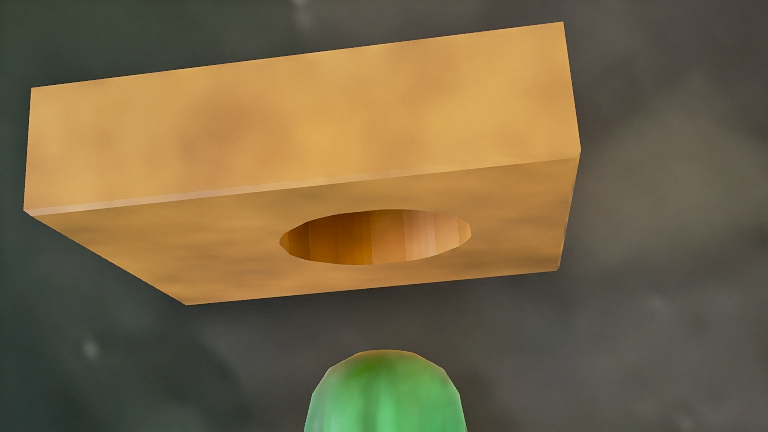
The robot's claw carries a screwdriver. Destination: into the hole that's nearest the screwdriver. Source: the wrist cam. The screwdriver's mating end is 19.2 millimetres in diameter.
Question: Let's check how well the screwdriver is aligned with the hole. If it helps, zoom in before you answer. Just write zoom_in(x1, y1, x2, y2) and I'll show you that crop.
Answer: zoom_in(170, 72, 530, 432)
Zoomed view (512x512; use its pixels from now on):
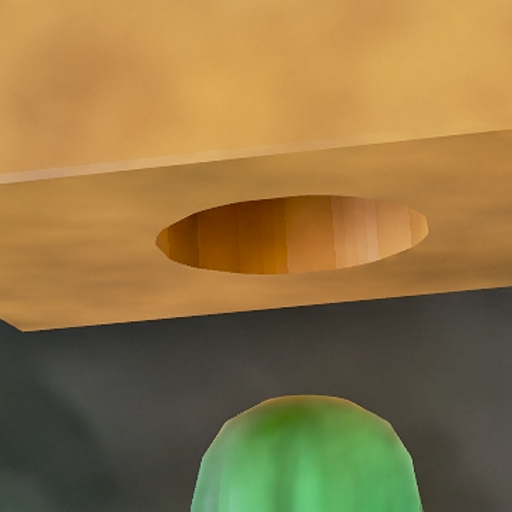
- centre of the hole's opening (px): [293, 238]
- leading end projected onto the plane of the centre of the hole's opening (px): [297, 250]
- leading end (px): [307, 401]
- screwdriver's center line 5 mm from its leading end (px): [307, 459]
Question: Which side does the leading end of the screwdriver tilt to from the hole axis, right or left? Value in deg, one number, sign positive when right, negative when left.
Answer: 4
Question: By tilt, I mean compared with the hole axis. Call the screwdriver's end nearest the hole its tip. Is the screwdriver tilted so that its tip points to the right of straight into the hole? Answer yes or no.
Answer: yes
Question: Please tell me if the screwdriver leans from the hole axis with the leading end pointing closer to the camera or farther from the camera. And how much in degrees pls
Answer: 4 degrees farther
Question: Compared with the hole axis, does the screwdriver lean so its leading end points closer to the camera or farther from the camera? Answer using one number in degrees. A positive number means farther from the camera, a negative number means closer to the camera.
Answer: 4
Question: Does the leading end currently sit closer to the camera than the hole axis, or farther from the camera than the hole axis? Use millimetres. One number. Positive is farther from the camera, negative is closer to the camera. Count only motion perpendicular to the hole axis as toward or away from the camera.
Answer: 3.7
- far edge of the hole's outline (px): [295, 273]
